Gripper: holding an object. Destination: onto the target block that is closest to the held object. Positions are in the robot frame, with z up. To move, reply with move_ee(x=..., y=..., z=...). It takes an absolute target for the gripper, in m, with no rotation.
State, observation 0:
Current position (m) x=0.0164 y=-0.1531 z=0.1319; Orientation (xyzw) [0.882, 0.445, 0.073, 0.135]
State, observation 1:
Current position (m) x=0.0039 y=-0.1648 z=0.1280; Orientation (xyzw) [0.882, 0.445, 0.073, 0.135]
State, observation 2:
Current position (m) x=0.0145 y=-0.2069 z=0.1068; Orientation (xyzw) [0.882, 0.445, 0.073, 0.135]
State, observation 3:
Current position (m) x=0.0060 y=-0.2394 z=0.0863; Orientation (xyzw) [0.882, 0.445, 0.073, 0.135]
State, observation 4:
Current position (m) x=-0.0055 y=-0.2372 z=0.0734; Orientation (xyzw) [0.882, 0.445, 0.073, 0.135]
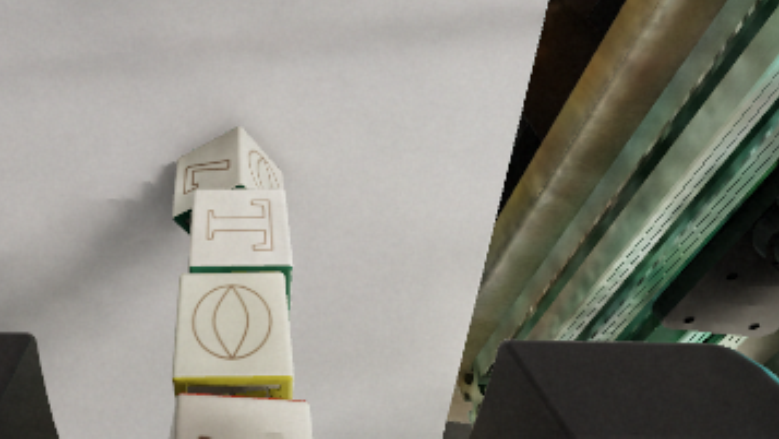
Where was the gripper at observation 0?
x=0.0164 y=-0.1531 z=0.1319
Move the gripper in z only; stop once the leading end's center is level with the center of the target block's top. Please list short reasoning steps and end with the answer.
Now at x=-0.0055 y=-0.2372 z=0.0734
Move by x=0.0000 y=0.0000 z=-0.0050
x: -0.0055 + 0.0000 = -0.0055
y: -0.2372 + 0.0000 = -0.2372
z: 0.0734 - 0.0050 = 0.0684
Answer: move_ee(x=-0.0055, y=-0.2372, z=0.0684)
